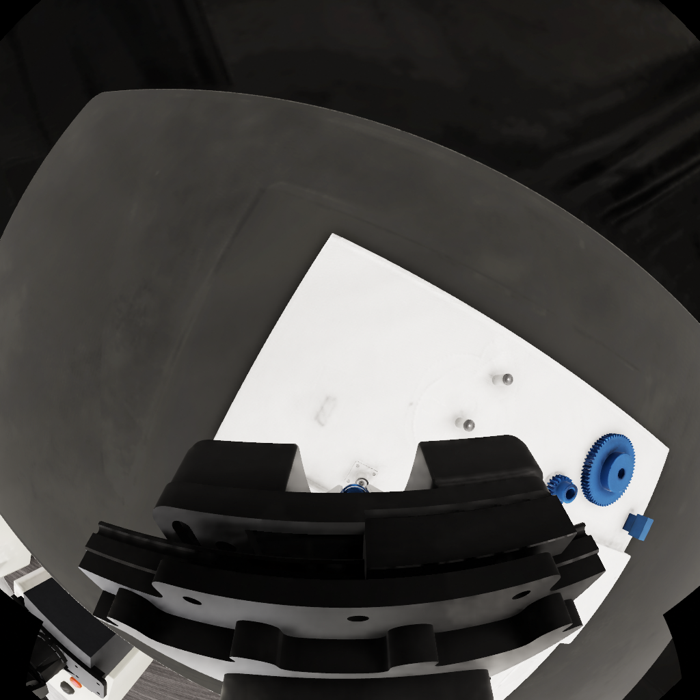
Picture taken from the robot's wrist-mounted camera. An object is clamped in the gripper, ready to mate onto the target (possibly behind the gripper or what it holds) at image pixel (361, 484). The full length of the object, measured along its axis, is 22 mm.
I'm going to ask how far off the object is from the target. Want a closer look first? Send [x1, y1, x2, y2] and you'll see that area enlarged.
[290, 430, 390, 530]
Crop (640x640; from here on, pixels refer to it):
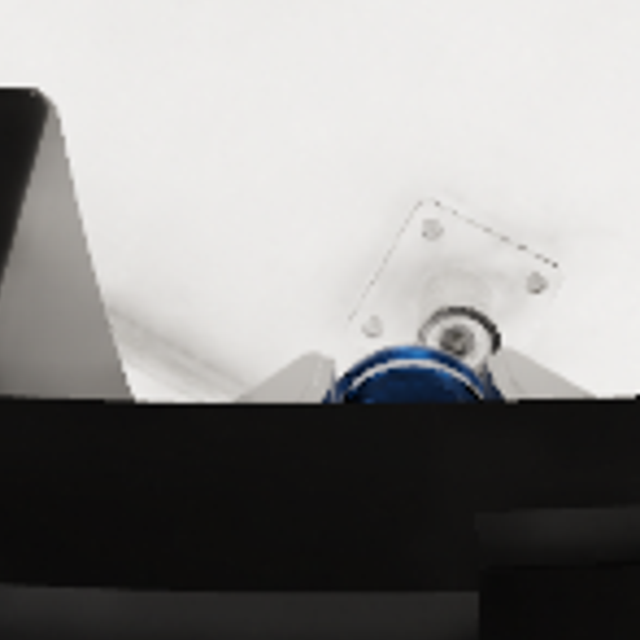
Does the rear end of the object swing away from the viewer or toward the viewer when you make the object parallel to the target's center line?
Away
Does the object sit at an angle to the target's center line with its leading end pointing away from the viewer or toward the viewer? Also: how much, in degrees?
Away, 12.2 degrees
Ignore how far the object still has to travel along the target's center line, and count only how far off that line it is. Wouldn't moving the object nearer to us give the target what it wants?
No
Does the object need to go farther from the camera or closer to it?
Farther from the camera, by 2.2 mm.
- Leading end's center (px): (410, 426)
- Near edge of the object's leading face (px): (406, 342)
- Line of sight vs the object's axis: 7.1 degrees
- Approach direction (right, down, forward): [0.01, 0.12, 0.99]
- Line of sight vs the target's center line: 17.3 degrees
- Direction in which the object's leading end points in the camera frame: [0.00, 0.33, 0.95]
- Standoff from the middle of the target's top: 28.9 mm
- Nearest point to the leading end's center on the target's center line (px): (467, 448)
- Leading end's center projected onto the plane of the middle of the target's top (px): (409, 329)
